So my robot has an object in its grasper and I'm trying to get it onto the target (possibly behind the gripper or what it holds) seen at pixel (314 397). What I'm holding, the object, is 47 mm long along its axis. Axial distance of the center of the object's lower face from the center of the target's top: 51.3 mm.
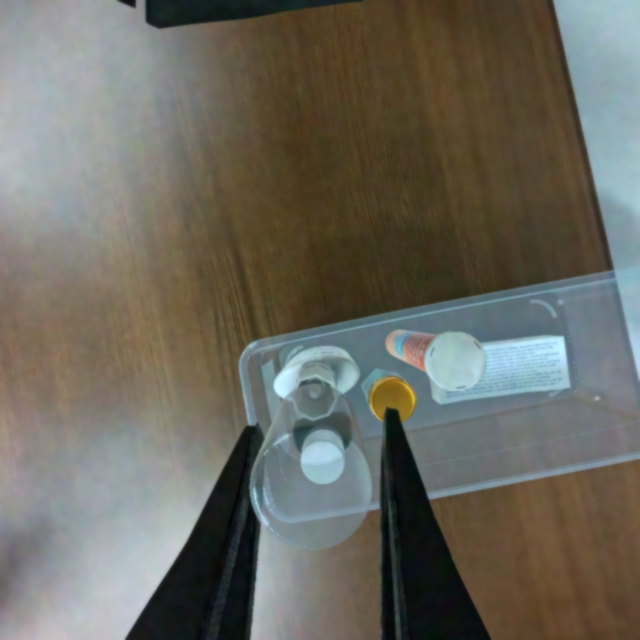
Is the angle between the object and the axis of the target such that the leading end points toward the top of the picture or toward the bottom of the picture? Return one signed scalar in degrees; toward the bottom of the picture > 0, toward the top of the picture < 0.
0
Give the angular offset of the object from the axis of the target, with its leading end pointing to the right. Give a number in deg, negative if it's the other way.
0
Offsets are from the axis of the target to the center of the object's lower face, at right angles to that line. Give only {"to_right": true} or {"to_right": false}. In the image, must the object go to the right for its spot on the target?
{"to_right": false}
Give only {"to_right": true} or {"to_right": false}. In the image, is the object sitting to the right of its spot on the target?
{"to_right": true}
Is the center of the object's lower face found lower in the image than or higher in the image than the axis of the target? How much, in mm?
higher, 2.6 mm
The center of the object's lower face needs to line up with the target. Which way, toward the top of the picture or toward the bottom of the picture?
down
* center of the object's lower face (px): (315, 424)
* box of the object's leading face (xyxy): [275, 383, 356, 464]
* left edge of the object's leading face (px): (275, 423)
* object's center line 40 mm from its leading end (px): (311, 476)
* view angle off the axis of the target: 14°
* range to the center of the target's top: 17.6 cm
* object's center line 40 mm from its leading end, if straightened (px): (311, 476)
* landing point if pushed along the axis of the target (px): (318, 392)
